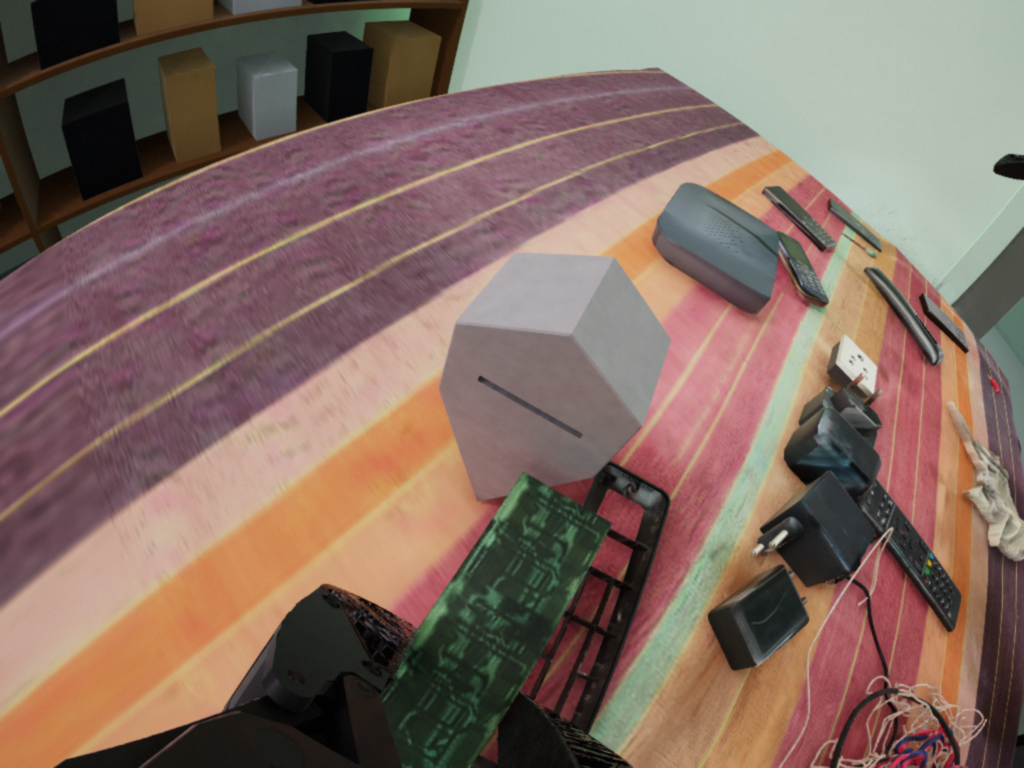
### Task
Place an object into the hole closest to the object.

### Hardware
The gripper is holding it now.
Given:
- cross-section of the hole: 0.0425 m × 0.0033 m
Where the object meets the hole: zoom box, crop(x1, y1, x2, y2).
crop(270, 238, 800, 768)
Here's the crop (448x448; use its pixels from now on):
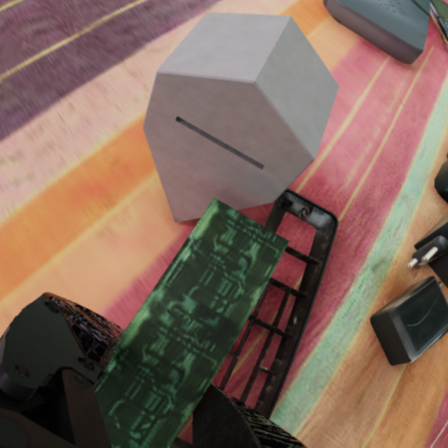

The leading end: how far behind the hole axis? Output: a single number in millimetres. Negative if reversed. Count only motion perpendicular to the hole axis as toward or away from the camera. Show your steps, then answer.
Leading end at (251, 219), hole at (220, 143)
Gap along the axis ≈ 10.0 mm
Pushed straight in, it lands at (259, 202)
Its miss has a component of 35.7 px away from the viewer
Scale that way ≈ 1.26 px/mm
Offset = 35.7 / 1.26 = 28.3 mm
=> 28.3

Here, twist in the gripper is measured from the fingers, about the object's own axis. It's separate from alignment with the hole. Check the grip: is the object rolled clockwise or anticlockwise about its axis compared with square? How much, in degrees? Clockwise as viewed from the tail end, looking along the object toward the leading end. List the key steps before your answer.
Across its leading end, its midline runs from (213, 197) to (289, 240)
Square in the fingers, that would run from (215, 194) to (286, 242)
So it's rolled about 9° anticlockwise
=> 9° anticlockwise

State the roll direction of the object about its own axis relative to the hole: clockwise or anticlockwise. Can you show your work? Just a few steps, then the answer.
Across its leading end, its midline runs from (213, 197) to (289, 240)
Matched to the hole, that would run from (214, 195) to (287, 242)
So it's rolled about 6° anticlockwise
=> Anticlockwise

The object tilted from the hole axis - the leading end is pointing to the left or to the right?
Right

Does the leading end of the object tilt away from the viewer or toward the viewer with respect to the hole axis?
Toward

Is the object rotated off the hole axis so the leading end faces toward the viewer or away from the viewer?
Toward

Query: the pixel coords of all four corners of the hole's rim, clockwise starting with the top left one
(177, 116), (265, 166), (262, 169), (175, 120)

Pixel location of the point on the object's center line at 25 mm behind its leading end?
(225, 264)

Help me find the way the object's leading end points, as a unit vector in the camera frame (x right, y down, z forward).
[0.50, -0.67, 0.56]

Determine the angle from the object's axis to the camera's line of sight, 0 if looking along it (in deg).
64

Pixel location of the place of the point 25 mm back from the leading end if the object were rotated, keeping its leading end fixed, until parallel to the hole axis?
(230, 265)
